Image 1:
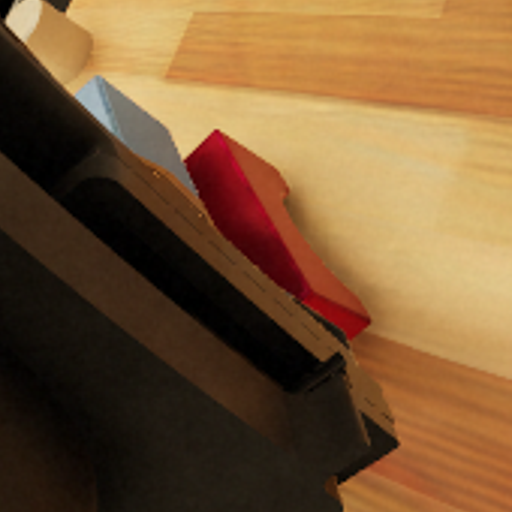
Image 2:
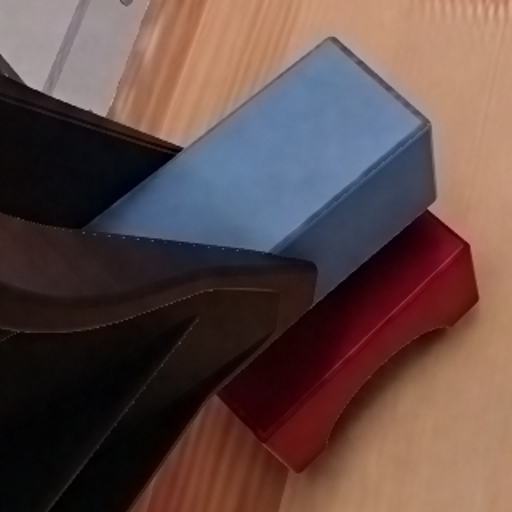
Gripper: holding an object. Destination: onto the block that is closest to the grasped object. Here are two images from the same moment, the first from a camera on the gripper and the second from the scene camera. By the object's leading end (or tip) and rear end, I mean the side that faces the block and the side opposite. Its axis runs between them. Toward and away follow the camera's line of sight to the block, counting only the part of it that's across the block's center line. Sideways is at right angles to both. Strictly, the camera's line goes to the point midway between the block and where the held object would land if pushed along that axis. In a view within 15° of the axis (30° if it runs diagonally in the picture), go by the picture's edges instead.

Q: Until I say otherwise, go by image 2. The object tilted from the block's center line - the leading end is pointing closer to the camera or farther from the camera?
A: Farther
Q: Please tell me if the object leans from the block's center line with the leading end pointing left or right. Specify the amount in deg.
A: 3° left
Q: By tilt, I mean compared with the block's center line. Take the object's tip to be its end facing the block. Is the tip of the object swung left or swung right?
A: It's swung left.
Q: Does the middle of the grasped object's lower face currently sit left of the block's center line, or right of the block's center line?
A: Left
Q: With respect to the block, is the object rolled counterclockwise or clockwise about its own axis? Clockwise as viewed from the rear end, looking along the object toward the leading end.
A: Clockwise
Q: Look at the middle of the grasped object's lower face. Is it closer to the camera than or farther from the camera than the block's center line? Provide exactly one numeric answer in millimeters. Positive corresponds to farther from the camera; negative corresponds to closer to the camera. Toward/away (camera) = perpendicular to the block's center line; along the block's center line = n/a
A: 7
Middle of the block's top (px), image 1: (216, 239)
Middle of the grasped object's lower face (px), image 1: (161, 241)
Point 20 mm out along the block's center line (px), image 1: (161, 211)
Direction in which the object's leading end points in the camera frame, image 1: [0.60, 0.49, 0.63]
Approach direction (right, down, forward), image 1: [0.64, 0.43, 0.64]
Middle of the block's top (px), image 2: (323, 296)
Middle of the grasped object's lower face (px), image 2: (285, 249)
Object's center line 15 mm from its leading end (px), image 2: (268, 214)
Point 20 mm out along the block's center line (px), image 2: (299, 254)
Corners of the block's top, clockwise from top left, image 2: (173, 349), (378, 164), (473, 243), (261, 444)
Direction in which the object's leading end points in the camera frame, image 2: [0.07, 0.36, 0.93]
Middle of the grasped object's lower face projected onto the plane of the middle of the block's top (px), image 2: (301, 276)
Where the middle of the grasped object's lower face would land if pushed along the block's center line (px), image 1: (196, 258)
